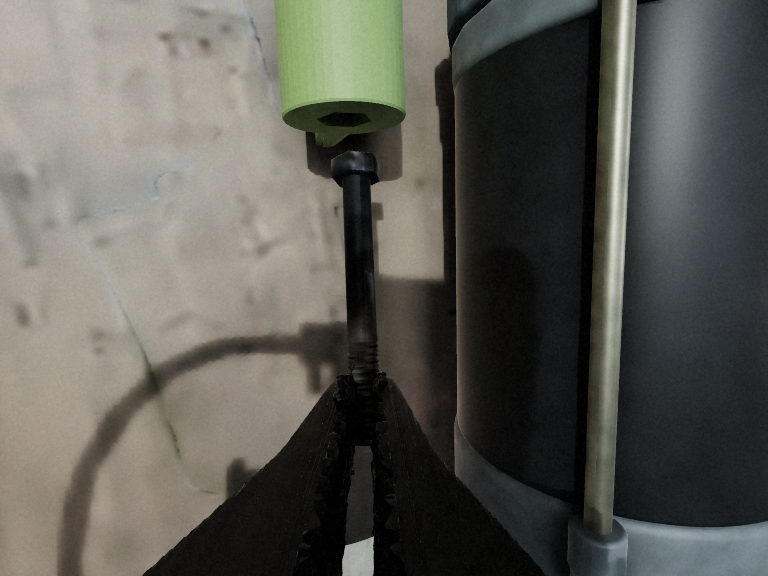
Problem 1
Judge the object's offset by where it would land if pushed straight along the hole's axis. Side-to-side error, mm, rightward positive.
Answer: 2.3 mm
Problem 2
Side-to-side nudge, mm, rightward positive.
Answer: -2.3 mm
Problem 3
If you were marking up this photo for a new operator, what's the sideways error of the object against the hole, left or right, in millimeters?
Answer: Right, 2.3 mm
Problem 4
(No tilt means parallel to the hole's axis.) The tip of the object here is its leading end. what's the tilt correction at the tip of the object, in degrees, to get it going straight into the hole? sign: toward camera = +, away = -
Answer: +16°
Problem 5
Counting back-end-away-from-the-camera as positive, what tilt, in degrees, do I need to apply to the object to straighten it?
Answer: 16 degrees
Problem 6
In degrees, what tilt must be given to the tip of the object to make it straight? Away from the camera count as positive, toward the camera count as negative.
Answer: -16°
